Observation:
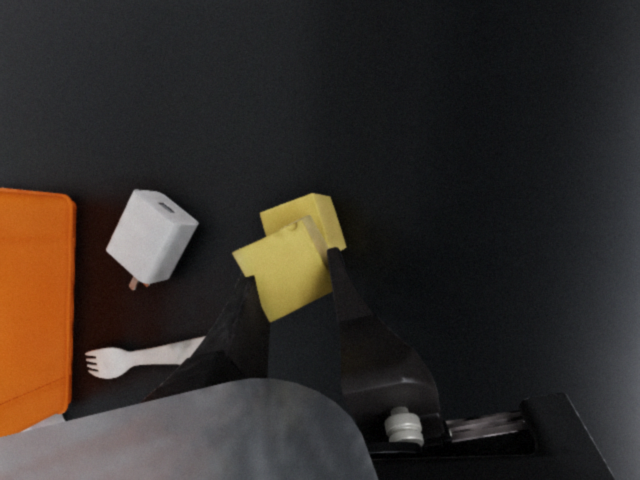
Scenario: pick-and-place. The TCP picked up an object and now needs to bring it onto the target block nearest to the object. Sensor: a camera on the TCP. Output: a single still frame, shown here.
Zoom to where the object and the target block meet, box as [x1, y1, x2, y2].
[170, 140, 390, 360]
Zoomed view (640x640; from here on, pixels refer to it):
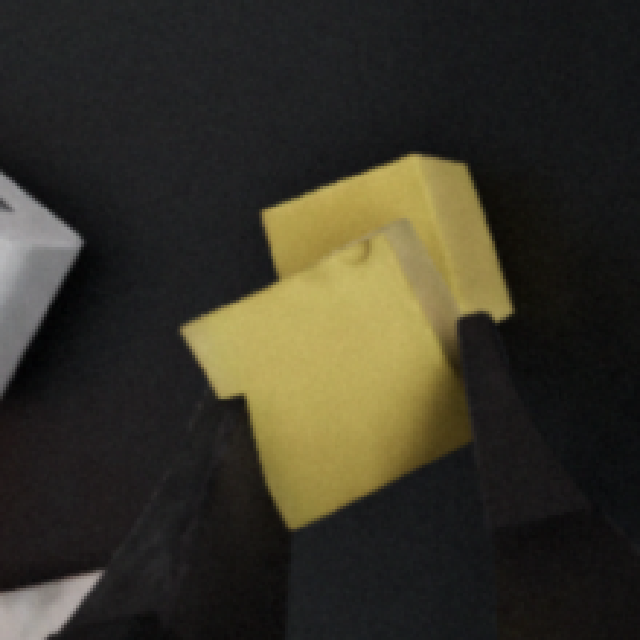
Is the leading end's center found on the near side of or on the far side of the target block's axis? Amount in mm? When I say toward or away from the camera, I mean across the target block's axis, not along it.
near side, 3.7 mm
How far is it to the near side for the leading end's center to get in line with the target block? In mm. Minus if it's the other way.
-3.7
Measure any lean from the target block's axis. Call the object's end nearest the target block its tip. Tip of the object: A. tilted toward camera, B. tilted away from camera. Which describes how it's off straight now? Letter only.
B
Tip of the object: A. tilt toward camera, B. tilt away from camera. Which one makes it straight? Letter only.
A
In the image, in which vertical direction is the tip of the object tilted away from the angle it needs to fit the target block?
Up
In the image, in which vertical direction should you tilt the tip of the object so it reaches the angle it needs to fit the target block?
Down
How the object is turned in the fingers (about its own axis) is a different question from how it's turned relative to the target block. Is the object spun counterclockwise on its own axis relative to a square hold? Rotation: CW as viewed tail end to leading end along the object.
yes
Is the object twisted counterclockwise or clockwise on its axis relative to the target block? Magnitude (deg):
counterclockwise, 11°
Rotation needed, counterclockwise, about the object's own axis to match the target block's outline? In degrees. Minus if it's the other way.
-11
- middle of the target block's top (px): (358, 268)
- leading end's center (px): (373, 343)
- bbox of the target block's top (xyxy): [257, 152, 467, 378]
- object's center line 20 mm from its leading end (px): (351, 365)
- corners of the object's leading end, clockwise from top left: (246, 303), (409, 214), (501, 384), (338, 467)
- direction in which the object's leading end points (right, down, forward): [0.11, -0.12, 0.99]
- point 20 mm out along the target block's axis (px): (311, 272)
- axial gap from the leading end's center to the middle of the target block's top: 8.0 mm
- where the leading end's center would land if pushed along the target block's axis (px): (389, 339)
